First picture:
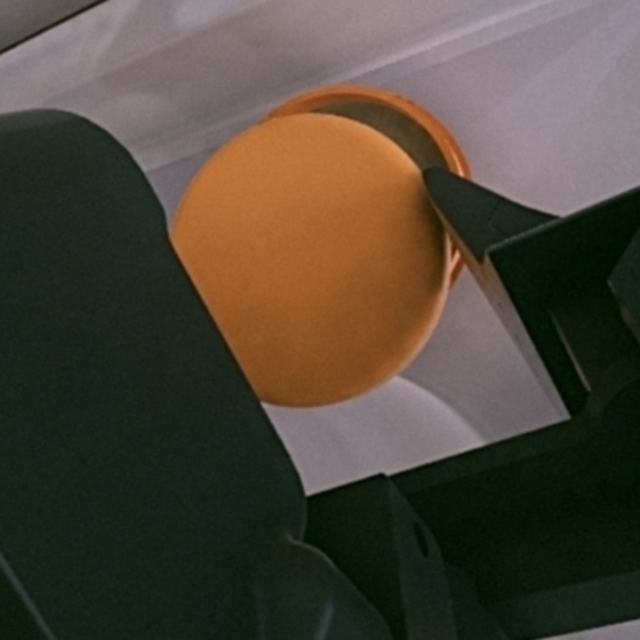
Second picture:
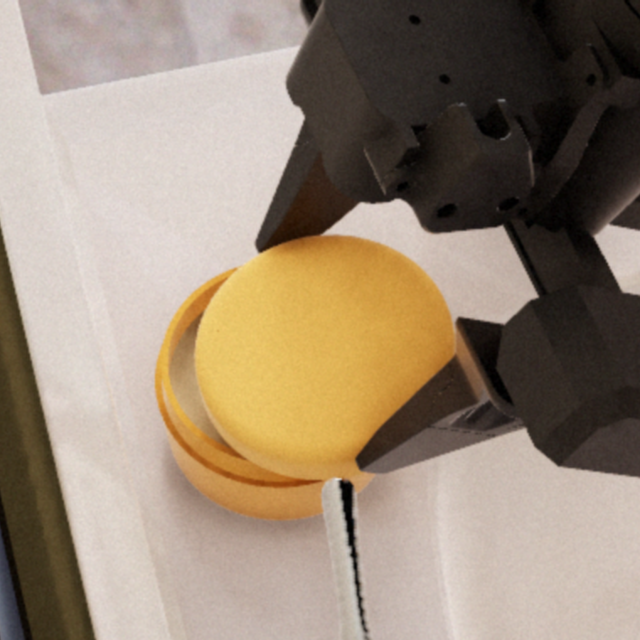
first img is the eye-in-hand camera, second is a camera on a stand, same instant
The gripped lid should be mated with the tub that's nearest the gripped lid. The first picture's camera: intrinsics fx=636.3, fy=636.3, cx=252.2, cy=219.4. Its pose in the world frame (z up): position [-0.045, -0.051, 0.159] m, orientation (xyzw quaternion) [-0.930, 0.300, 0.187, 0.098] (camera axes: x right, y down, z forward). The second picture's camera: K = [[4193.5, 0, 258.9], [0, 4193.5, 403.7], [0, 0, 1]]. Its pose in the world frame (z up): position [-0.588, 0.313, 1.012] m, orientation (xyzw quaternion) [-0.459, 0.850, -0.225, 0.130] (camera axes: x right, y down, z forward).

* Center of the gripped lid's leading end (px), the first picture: (306, 260)
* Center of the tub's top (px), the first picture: (333, 208)
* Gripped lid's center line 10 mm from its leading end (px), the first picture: (292, 254)
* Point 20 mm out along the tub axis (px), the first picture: (309, 201)
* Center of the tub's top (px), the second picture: (279, 360)
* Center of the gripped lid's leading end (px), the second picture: (328, 365)
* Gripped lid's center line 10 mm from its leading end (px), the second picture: (324, 347)
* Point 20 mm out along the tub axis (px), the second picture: (278, 323)
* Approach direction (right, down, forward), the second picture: [0.01, 0.50, 0.86]
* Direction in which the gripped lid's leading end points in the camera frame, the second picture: [0.13, 0.48, 0.87]
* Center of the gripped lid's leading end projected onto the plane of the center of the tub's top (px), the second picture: (328, 378)
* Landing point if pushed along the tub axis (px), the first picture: (315, 260)

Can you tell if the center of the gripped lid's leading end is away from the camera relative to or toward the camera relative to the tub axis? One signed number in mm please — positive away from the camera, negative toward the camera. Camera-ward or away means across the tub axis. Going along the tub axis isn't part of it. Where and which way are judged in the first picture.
2.9

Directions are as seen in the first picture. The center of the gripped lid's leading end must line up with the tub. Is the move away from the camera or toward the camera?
Toward

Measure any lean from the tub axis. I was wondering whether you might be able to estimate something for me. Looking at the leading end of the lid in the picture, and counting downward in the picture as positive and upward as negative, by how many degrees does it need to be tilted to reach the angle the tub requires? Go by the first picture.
-6°

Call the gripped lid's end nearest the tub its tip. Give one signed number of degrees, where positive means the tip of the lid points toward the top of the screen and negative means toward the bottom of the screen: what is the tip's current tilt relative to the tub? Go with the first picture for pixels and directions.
-6

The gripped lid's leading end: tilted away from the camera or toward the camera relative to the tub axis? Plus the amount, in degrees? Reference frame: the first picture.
3° toward

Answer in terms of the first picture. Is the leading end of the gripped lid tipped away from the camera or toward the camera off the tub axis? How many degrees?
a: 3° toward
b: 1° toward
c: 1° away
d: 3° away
a

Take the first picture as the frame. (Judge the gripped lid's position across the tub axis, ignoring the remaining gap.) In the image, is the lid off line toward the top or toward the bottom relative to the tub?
Toward the bottom

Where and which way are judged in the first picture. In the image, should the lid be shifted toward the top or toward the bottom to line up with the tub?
Toward the top
